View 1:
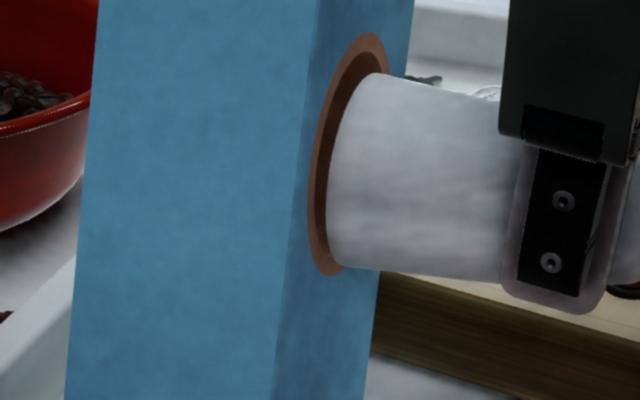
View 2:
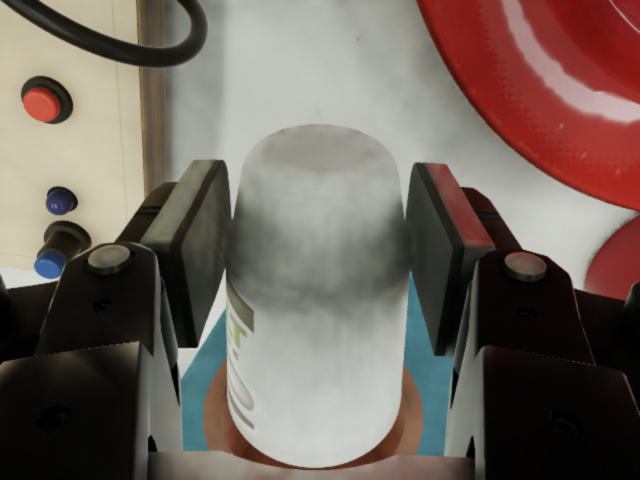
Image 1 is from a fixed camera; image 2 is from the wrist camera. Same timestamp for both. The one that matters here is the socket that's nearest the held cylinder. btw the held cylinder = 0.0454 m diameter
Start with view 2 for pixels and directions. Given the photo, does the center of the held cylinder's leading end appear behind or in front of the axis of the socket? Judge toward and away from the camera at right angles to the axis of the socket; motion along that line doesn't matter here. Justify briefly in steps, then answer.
View 2: leading end at (314, 386), socket at (313, 401)
View 1: leading end at (359, 169), socket at (351, 154)
Let g be the gap along the axis, d the offset away from view 2's camera, and s the offset to the right in view 2
s ≈ 0.2 mm
In view 2 it looks 3.9 mm out along the axis: 0.59 g + 0.81 d = 3.9
In view 1 it looks 2.4 mm out along the axis: 0.96 g + 0.13 d - 0.27 s = 2.4
Solving: g = 2.1 mm, d = 3.3 mm
Answer: behind

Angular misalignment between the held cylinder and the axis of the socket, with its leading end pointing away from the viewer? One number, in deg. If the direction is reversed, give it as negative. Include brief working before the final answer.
If it were straight, the held cylinder would be seen about 37° from end-on
It's seen about 37° from end-on
Its back end leans 37 - 37 = 0°
Answer: 0
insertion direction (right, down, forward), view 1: [-0.93, -0.18, 0.31]
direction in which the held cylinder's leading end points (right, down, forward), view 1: [-0.93, -0.17, 0.32]
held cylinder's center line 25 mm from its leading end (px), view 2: (316, 320)
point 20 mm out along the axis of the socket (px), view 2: (314, 350)
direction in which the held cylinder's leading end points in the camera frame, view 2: [-0.02, 0.80, 0.60]
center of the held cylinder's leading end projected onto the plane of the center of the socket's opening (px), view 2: (314, 391)
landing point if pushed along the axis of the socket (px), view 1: (350, 167)
